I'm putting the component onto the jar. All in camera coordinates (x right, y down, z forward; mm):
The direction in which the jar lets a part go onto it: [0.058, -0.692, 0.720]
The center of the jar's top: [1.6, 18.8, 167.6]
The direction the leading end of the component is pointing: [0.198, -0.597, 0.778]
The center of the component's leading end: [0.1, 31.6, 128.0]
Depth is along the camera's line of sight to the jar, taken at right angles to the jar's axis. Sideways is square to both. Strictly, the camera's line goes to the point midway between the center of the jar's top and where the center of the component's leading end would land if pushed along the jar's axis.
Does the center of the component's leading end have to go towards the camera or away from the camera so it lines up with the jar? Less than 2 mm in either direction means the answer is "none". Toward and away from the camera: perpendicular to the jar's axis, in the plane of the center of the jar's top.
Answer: away
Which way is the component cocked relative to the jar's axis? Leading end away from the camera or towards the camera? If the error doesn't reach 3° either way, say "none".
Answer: away
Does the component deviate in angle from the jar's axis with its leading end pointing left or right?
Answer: right
